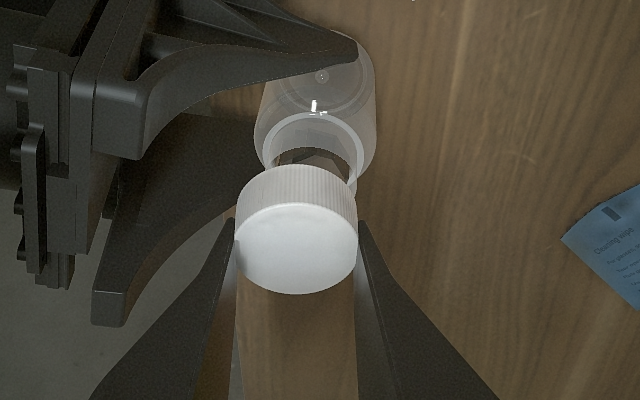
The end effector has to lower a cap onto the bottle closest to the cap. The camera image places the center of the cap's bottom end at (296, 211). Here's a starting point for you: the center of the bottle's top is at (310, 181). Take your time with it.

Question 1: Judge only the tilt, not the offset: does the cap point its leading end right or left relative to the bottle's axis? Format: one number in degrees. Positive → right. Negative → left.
-4.2
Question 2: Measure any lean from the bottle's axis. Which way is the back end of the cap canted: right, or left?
It's canted right.
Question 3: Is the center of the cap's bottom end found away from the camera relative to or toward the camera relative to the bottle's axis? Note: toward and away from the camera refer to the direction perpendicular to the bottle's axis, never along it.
toward
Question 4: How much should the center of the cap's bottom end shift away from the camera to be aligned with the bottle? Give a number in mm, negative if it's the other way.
5
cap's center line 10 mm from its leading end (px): (296, 233)
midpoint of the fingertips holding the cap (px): (299, 235)
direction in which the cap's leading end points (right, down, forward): [-0.02, -0.64, 0.77]
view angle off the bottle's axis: 38.1°
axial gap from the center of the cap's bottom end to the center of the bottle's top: 23 mm
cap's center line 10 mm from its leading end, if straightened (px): (293, 233)
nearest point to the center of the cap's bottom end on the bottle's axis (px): (306, 225)
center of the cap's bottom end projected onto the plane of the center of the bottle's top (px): (301, 168)
